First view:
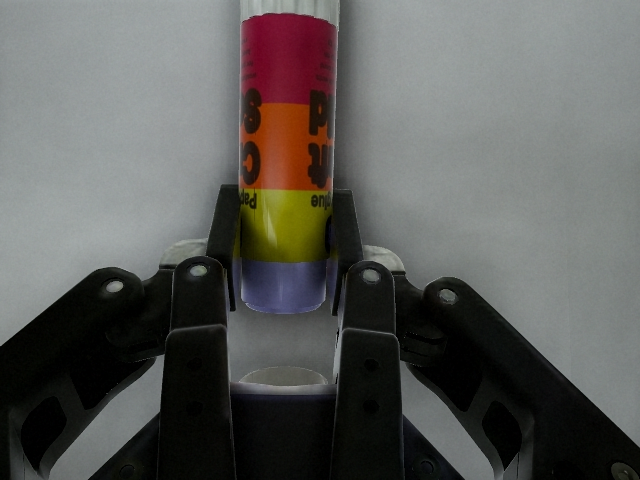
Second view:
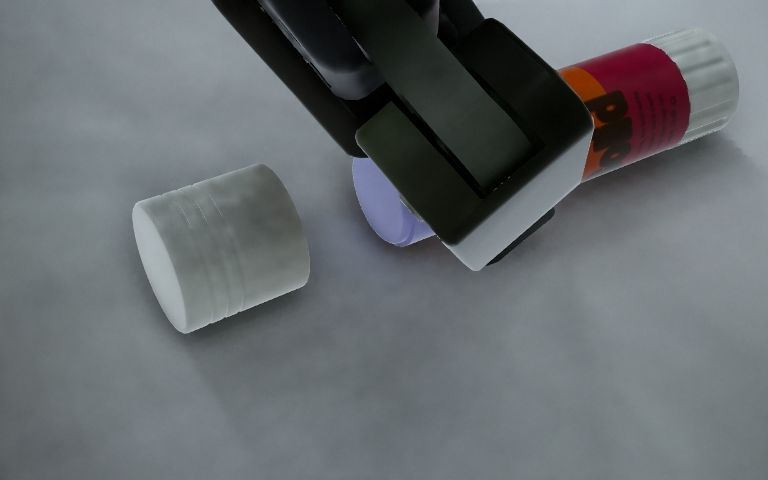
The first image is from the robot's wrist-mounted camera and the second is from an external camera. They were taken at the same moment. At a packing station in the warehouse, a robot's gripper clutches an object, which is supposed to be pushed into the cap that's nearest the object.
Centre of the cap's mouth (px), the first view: (283, 382)
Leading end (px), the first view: (283, 304)
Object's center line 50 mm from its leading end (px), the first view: (286, 146)
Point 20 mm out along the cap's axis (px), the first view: (283, 322)
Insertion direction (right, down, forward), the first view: [-0.02, 0.99, 0.11]
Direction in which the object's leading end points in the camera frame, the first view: [-0.03, 0.99, 0.12]
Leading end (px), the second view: (376, 195)
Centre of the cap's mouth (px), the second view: (278, 225)
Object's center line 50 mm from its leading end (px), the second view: (547, 134)
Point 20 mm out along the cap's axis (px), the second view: (356, 197)
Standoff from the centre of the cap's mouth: 25.6 mm
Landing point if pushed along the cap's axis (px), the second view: (278, 231)
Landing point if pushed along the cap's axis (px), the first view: (282, 380)

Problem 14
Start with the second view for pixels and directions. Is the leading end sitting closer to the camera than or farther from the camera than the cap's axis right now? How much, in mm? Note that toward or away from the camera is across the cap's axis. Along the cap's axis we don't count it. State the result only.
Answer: Farther, 1.5 mm

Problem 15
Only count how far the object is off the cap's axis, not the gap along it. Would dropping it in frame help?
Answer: No

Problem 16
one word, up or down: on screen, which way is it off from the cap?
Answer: down

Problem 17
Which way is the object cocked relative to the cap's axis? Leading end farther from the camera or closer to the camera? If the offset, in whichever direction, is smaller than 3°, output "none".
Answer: none

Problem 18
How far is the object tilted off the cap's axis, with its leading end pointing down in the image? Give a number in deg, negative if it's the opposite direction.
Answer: 0

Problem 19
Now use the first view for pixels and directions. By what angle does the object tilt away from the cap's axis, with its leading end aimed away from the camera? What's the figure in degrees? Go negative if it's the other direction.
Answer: 0

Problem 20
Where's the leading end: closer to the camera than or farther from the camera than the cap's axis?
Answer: Farther

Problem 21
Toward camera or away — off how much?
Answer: 1.9 mm away from the camera.
